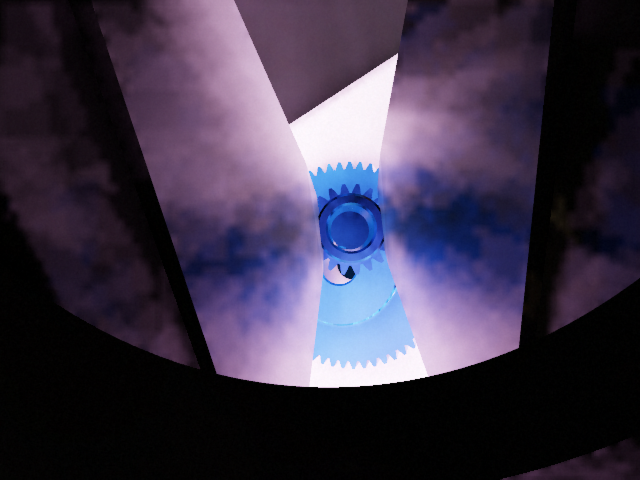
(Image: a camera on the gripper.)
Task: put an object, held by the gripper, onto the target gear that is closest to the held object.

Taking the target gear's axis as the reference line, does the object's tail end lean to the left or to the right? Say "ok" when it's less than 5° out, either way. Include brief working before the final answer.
Leading end at (349, 230)
20 mm back along its center line: (351, 228)
If it were straight, that would be at (332, 226)
The difference has a component of 18.2 px to the right
At about 4.47 px/mm, that's 18.2 / 4.47 = 4.1 mm
Its tail end leans asin(4.1 / 20) = 12° that way, so its leading end points to the left
=> Right
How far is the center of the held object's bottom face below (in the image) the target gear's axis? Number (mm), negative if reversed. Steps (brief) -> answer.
Leading end at (349, 230), target gear at (338, 265)
Gap along the axis ≈ 5.2 mm
Pushed straight on, it lands at (353, 231)
Its miss has a component of 34.8 px toward the top of the picture
Scale that way ≈ 3.62 px/mm
Offset = 34.8 / 3.62 = 9.6 mm
=> -9.6
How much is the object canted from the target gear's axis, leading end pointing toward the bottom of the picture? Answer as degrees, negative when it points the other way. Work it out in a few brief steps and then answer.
Leading end at (349, 230)
20 mm back along its center line: (351, 228)
If it were straight, that would be at (332, 226)
The difference has a component of 1.8 px toward the bottom of the picture
At about 4.56 px/mm, that's 1.8 / 4.56 = 0.4 mm
Its tail end leans asin(0.4 / 20) = 1° that way, so its leading end points toward the top of the picture
=> -1
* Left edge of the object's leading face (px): (308, 230)
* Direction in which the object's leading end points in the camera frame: [0.05, 0.00, 1.00]
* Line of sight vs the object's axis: 2°
